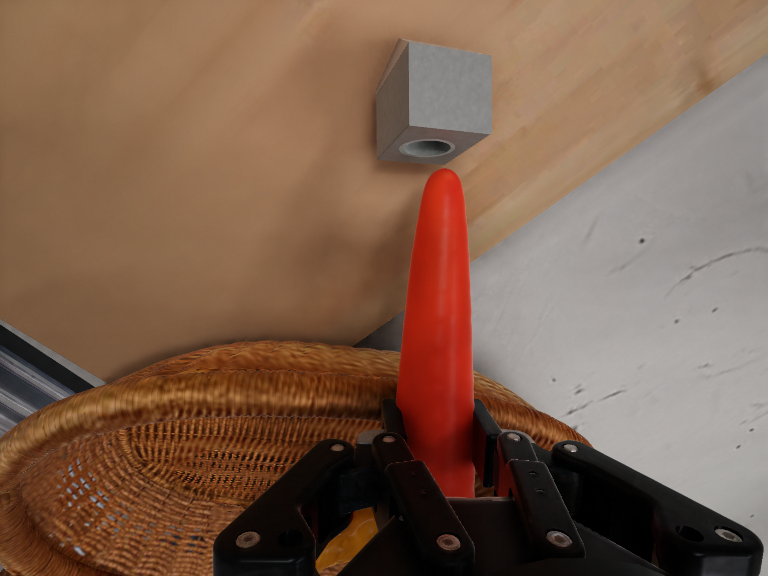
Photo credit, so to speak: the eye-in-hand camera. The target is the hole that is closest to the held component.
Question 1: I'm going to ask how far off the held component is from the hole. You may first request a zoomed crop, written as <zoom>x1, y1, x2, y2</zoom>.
<zoom>320, 130, 530, 340</zoom>
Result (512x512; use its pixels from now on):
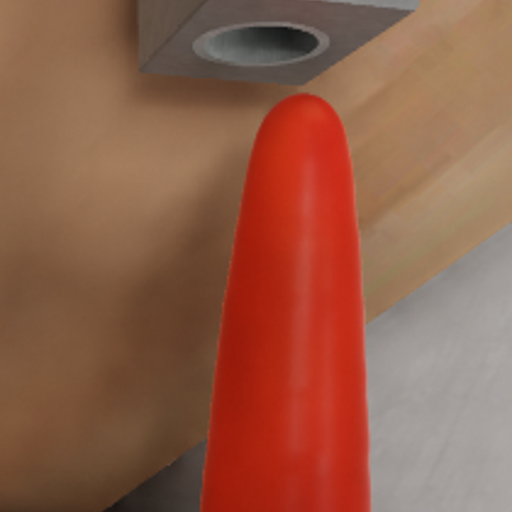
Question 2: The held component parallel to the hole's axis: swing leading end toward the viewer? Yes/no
no
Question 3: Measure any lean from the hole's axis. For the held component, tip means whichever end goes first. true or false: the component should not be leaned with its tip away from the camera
false
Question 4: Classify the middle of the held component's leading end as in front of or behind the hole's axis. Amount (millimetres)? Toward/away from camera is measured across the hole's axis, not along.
1.0 mm in front
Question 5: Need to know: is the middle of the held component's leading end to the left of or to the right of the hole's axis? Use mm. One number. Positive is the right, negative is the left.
6.8
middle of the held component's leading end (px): (302, 93)
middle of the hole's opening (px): (260, 45)
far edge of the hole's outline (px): (262, 63)
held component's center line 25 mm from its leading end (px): (299, 245)
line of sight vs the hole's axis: 72°
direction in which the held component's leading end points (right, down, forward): [-0.01, -0.98, -0.19]
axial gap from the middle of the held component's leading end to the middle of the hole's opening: 8.5 mm
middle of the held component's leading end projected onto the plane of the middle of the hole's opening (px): (302, 41)
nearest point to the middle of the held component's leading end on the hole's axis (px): (261, 96)
